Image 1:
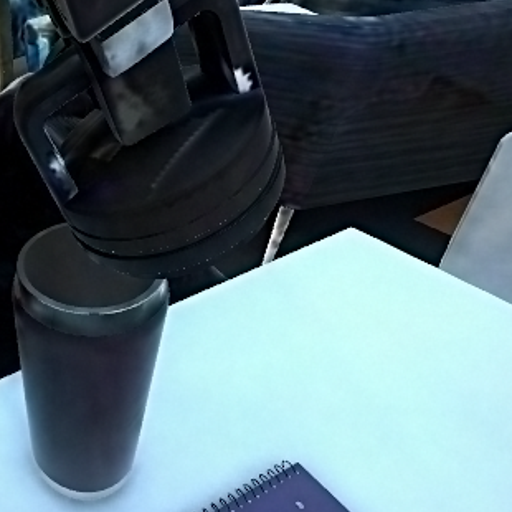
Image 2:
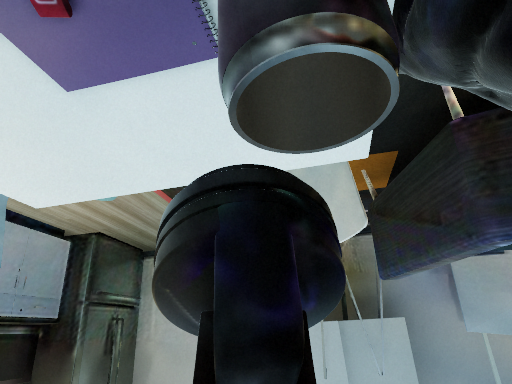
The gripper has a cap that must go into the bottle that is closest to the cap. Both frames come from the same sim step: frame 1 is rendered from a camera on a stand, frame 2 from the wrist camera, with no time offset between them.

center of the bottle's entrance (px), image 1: (89, 260)
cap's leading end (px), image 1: (173, 209)
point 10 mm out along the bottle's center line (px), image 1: (89, 245)
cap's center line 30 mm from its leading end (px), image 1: (149, 152)
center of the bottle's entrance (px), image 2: (311, 111)
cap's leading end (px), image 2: (247, 225)
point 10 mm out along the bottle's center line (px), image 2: (314, 129)
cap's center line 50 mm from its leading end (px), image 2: (251, 326)
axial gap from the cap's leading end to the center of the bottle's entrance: 46.6 mm
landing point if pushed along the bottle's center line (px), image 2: (243, 140)
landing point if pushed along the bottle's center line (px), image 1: (157, 292)
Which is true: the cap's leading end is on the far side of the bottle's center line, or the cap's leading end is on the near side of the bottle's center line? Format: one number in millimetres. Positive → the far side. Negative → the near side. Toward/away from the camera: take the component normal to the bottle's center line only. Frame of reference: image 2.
18.6
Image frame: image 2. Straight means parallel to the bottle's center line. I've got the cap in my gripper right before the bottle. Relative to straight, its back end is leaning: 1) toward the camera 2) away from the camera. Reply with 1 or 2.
1
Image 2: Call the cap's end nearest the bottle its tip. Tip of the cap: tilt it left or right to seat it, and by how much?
Right by 3°
